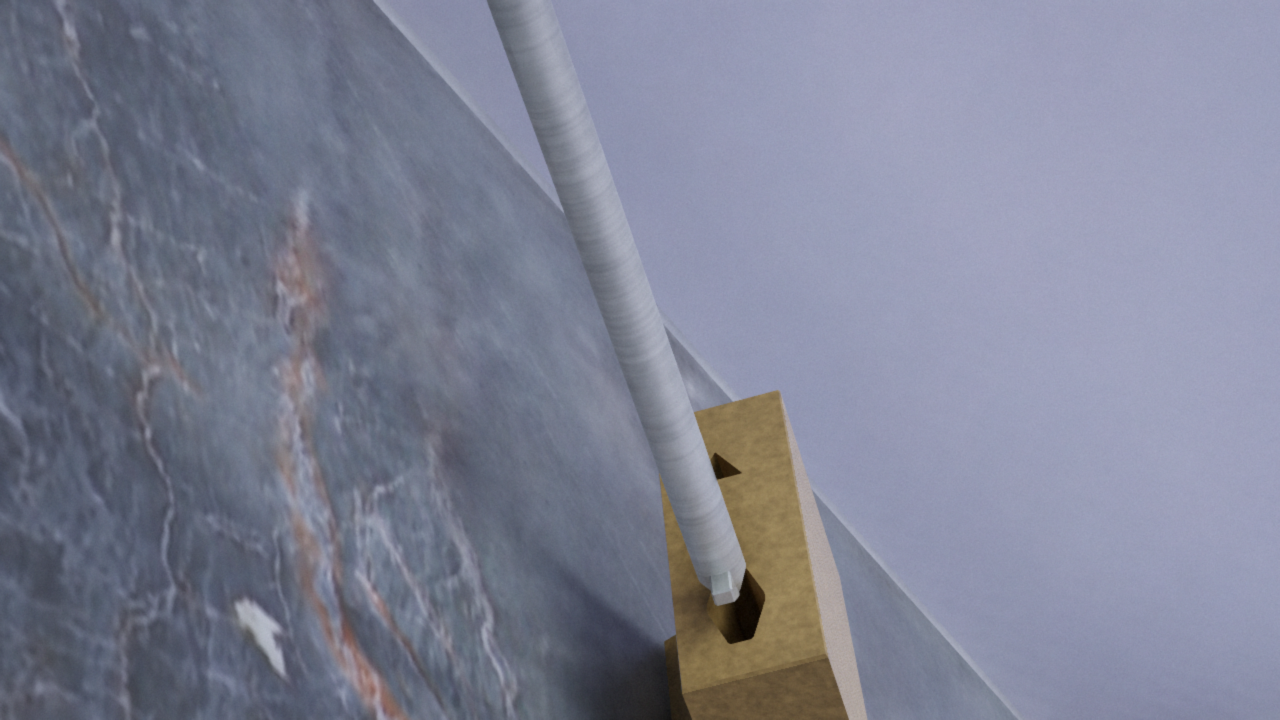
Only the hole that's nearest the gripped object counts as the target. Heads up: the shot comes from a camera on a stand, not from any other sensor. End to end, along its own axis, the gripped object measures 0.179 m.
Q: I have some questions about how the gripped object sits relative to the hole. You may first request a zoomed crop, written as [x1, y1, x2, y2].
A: [520, 320, 910, 710]
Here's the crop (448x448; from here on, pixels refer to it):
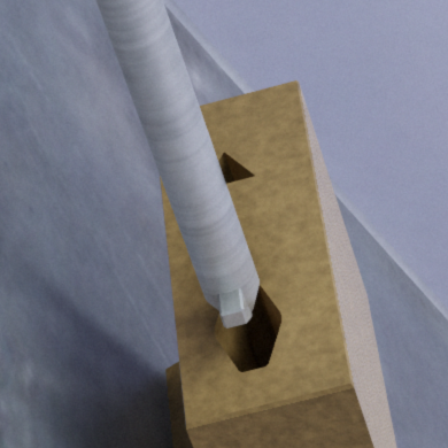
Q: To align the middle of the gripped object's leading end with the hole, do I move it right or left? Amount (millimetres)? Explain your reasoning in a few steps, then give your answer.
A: Leading end at [239, 310], hole at [247, 324]
Gap along the axis ≈ 2.5 mm
Pushed straight in, it lands at [245, 324]
Its miss has a component of 2.7 px left
Scale that way ≈ 8.13 px/mm
Offset = 2.7 / 8.13 = 0.3 mm
Final answer: 0.3 mm right
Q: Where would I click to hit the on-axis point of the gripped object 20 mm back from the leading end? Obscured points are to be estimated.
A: [197, 191]
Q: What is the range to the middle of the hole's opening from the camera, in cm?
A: 31.5 cm
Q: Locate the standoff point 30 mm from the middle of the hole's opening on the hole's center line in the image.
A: [182, 146]
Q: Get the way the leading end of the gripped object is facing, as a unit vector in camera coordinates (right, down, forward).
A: [0.27, 0.76, 0.58]
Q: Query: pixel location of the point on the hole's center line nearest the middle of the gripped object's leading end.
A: [242, 310]
